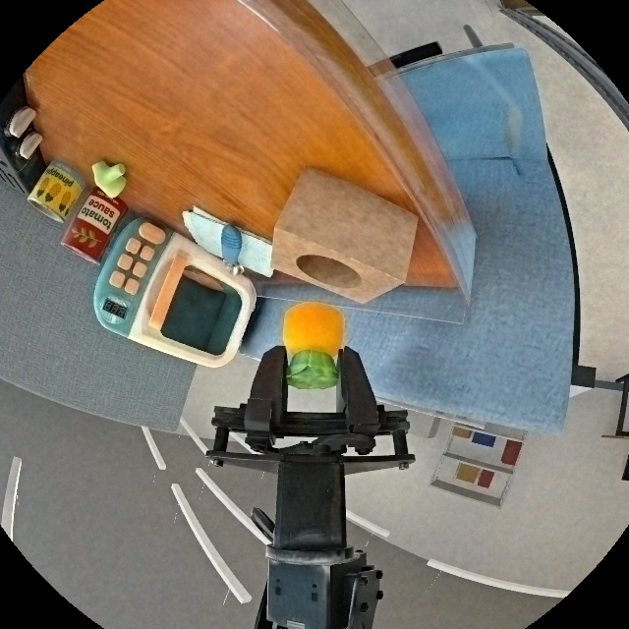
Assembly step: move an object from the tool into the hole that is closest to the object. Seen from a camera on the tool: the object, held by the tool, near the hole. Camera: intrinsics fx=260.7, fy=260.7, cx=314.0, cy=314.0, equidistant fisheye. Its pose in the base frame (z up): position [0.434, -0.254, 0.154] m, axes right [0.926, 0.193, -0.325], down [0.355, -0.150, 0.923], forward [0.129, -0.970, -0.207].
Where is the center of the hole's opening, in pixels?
[328, 272]
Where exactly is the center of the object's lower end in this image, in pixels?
[314, 317]
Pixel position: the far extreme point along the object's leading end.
[312, 330]
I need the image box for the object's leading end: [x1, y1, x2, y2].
[285, 301, 344, 330]
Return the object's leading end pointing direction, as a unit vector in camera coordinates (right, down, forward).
[0.05, -0.87, 0.50]
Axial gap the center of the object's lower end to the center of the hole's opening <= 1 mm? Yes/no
No
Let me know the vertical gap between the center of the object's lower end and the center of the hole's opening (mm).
25.8 mm
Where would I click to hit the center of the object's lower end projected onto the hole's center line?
[314, 312]
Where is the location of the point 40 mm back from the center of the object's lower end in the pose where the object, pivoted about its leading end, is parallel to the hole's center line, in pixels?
[293, 378]
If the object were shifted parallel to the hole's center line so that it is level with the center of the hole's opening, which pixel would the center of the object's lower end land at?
[327, 280]
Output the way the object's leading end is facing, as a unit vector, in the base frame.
[-0.20, -0.34, -0.92]
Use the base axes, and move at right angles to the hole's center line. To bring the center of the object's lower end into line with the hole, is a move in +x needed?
No
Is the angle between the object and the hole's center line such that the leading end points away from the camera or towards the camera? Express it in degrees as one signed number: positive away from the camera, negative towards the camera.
19
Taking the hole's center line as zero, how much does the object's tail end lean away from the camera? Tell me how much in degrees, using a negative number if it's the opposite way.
-19
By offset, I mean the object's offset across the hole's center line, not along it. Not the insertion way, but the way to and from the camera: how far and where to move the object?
12.7 mm closer to the camera
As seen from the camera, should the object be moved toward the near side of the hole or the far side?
near
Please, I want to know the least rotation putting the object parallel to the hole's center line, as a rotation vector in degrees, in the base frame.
[20, -12, 0]
